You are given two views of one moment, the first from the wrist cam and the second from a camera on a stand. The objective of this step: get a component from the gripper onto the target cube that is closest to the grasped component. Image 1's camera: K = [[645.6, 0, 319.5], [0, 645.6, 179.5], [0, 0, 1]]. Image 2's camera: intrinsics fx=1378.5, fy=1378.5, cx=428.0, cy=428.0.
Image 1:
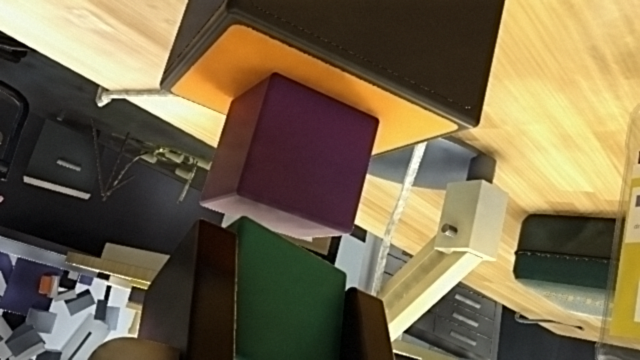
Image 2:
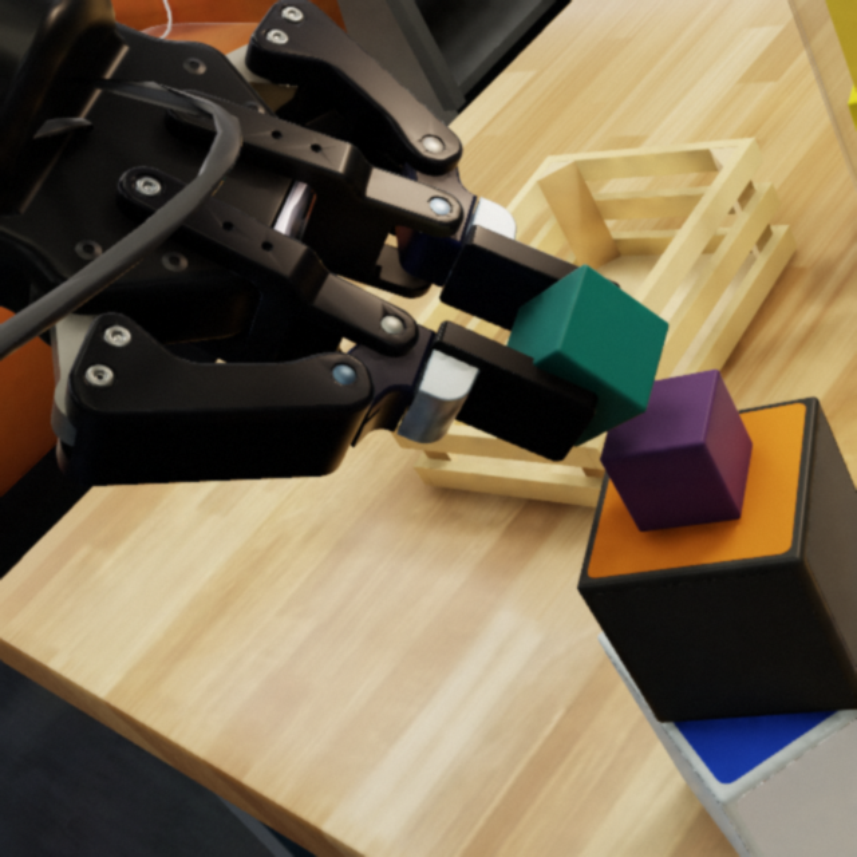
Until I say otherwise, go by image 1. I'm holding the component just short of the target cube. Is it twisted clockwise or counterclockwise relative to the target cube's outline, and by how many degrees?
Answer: Clockwise, 9 degrees.
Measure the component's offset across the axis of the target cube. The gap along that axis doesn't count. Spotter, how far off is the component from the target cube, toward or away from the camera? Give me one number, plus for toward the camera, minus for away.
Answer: +4.4 mm
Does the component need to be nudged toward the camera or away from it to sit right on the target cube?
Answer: Away from it
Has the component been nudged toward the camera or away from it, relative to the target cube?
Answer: Toward it
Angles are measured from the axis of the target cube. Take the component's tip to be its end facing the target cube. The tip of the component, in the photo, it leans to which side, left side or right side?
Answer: left
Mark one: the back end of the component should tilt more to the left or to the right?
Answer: left
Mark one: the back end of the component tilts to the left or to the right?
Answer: right
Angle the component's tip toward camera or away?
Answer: toward
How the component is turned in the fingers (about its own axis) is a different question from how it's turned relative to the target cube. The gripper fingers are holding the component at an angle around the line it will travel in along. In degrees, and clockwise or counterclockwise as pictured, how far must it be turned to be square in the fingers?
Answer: 7 degrees, counterclockwise
